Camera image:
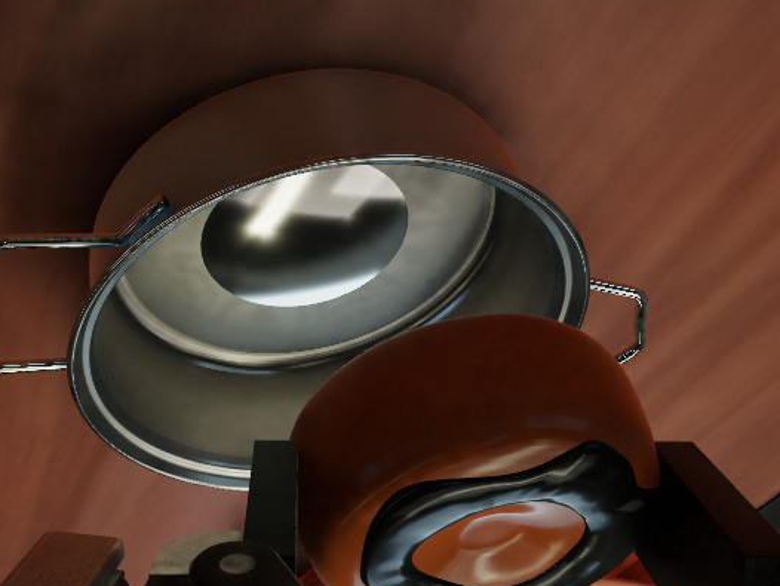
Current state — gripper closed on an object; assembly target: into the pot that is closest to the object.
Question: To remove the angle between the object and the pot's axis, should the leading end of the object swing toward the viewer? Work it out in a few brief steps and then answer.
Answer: If it were straight, the object would be seen about 60° from end-on
It's seen about 56° from end-on
Its tail end leans 60 - 56 = 4° toward the viewer, so its leading end points away from the viewer
So: Yes
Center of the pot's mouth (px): (335, 356)
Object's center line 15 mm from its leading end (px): (474, 492)
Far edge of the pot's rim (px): (376, 473)
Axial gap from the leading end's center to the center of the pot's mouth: 20.3 mm
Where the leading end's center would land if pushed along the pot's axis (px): (421, 330)
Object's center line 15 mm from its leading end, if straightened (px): (475, 495)
